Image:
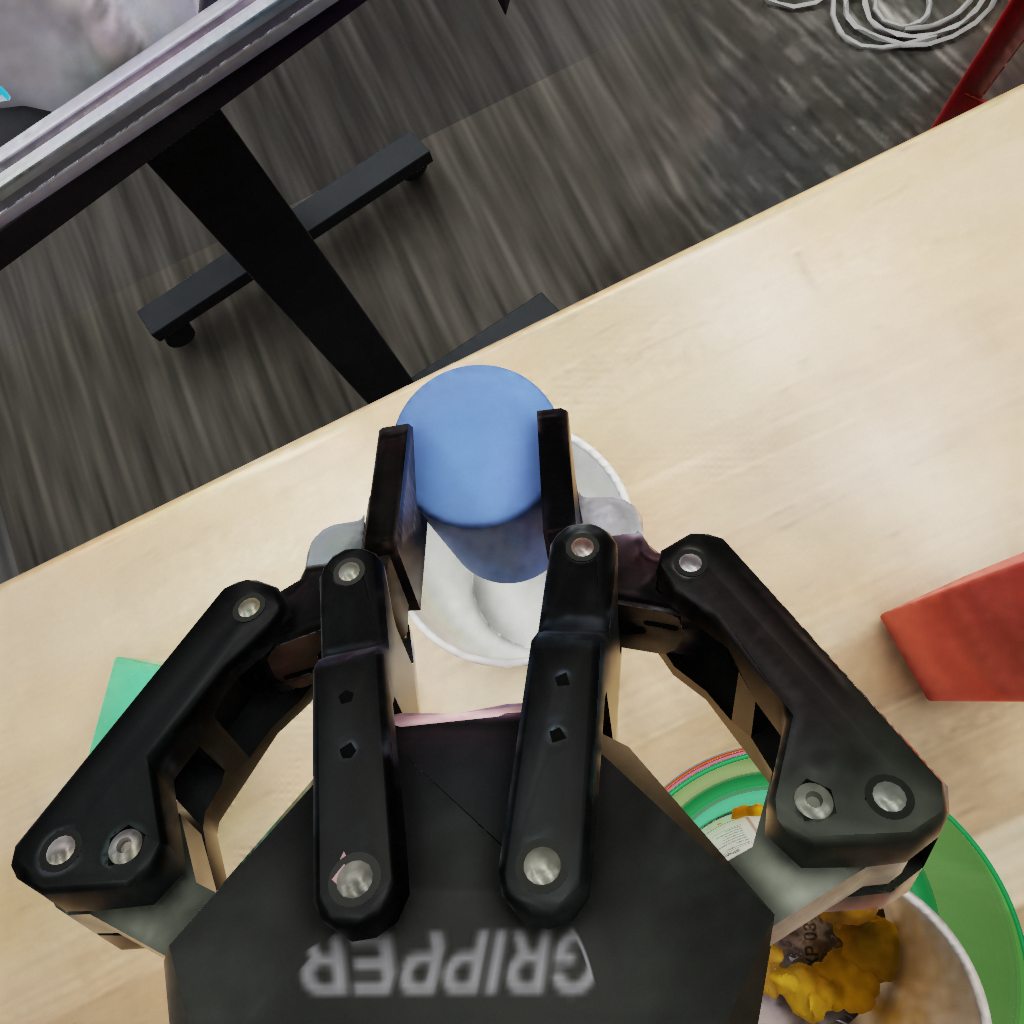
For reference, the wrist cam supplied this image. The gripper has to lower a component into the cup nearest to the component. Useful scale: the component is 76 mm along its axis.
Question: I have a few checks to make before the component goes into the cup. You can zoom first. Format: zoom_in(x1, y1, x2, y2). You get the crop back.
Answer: zoom_in(290, 320, 700, 730)
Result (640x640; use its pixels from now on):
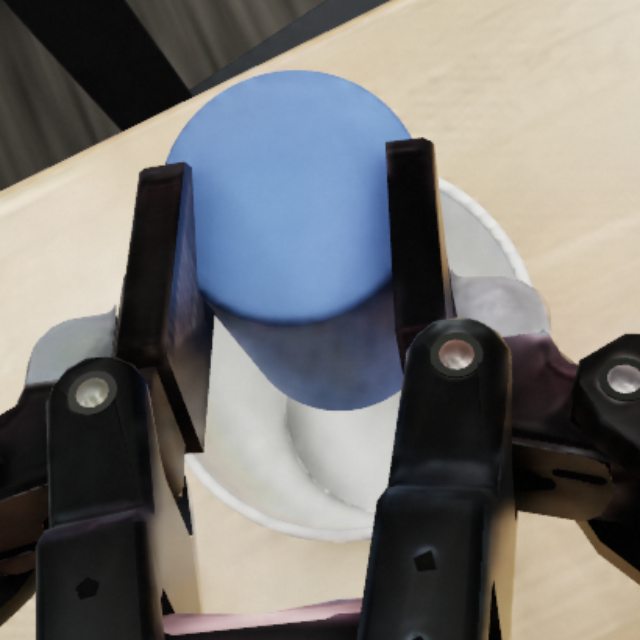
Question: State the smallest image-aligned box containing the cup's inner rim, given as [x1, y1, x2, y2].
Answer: [164, 167, 528, 528]
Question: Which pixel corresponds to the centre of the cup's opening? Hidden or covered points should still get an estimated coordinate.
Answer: [342, 343]
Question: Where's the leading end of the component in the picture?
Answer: [341, 316]
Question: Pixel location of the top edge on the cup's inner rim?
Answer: [342, 166]
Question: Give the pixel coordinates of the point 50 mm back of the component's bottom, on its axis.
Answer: [311, 244]
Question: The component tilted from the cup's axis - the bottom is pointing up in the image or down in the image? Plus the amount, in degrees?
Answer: Down, 1°
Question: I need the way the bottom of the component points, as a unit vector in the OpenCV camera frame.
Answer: [0.09, 0.24, 0.97]
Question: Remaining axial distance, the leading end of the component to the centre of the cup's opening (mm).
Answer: Hard to tell from nearly end-on: roughly 3 to 30 mm. A look from the side would settle it.
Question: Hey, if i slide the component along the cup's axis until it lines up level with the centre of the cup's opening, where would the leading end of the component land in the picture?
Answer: [347, 323]
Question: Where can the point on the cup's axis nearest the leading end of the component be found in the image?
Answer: [337, 336]
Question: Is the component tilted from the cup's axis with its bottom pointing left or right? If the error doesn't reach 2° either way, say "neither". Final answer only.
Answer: Left
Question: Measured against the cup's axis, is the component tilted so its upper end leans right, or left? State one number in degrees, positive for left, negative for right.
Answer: -3
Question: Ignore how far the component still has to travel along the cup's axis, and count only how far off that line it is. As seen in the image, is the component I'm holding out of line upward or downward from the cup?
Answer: upward
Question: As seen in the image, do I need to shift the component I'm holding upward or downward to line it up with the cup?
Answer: downward
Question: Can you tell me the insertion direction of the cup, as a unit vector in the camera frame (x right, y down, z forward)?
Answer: [0.15, 0.22, 0.96]
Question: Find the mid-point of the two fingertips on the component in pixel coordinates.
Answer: [295, 195]
